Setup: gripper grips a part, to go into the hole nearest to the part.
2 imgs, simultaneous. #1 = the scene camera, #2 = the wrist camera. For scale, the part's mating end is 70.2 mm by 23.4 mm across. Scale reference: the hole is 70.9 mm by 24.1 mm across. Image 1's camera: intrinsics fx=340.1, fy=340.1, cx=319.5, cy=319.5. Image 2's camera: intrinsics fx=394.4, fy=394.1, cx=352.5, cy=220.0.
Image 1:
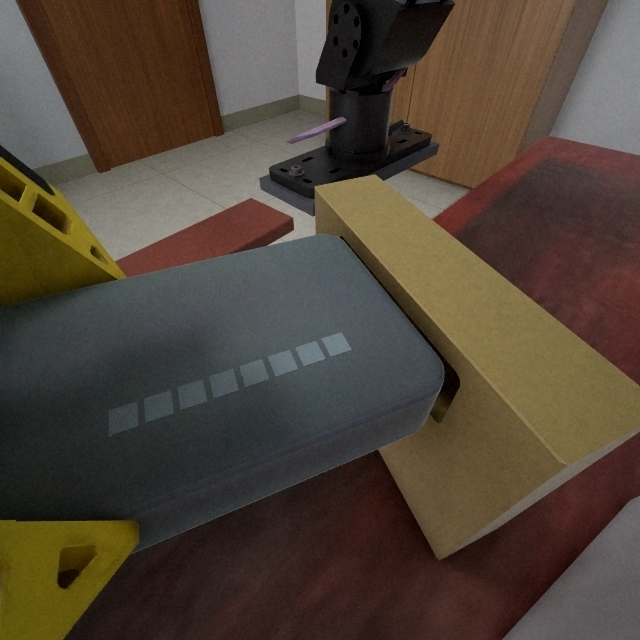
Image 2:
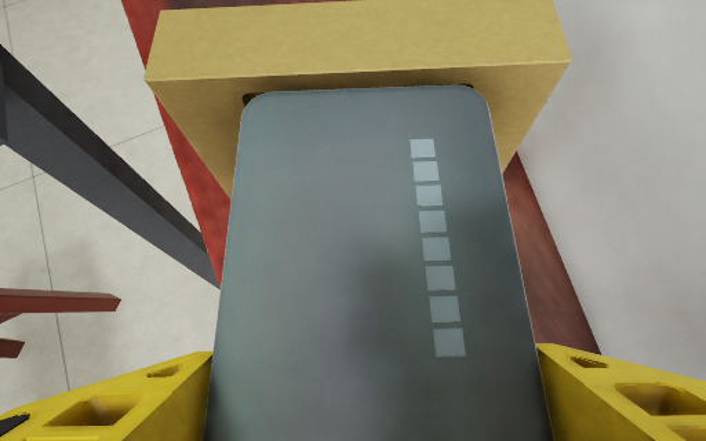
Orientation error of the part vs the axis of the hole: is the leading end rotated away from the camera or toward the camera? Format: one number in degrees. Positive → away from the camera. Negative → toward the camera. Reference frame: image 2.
0
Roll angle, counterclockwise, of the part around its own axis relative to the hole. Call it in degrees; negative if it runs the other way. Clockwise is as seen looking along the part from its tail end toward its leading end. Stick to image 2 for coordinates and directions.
0
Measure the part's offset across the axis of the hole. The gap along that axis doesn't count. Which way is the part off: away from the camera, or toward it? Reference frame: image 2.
toward
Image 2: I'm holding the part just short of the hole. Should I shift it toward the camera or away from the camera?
I should shift it away from the camera.
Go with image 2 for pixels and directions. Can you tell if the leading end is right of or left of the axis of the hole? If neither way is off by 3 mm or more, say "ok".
ok
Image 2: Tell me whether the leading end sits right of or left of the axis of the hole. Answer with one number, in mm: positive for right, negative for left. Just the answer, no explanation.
2
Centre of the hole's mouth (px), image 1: (382, 317)
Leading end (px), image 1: (380, 313)
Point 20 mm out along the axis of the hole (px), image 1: (327, 335)
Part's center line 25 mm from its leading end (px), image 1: (307, 336)
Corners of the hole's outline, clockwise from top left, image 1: (339, 232), (463, 380), (438, 426), (337, 282)
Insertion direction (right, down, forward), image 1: [0.92, -0.28, 0.26]
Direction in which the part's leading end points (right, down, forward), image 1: [0.93, -0.28, 0.26]
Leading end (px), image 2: (363, 110)
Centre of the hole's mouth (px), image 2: (358, 114)
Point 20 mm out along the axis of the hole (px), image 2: (359, 167)
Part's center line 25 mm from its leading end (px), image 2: (366, 180)
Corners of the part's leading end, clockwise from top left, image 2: (255, 89), (472, 80), (456, 129), (272, 135)
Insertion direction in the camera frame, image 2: [-0.02, -0.92, 0.40]
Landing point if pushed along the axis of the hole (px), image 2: (363, 104)
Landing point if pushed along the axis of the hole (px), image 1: (387, 311)
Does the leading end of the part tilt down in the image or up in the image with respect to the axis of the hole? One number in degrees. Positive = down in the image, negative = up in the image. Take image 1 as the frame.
0
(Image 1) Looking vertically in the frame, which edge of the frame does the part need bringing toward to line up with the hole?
The bottom edge
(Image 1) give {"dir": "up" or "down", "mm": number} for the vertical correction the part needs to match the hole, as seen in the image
{"dir": "down", "mm": 2}
